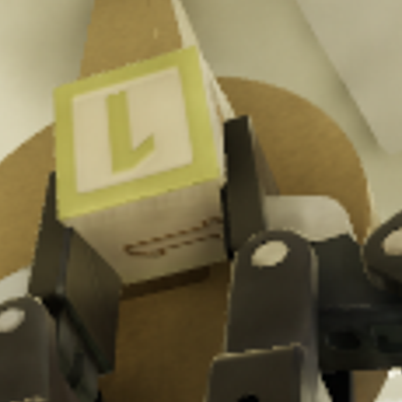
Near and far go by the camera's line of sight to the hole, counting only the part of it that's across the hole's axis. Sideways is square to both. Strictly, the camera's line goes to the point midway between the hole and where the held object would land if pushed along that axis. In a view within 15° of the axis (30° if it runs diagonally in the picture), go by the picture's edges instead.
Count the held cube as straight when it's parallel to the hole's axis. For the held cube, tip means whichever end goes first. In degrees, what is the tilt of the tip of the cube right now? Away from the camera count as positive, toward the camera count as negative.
+11°
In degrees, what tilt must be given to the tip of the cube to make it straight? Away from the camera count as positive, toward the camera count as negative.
-11°
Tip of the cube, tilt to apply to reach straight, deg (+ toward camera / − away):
11°
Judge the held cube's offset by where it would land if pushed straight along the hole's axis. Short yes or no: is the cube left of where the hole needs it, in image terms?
No
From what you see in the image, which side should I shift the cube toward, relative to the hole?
The left
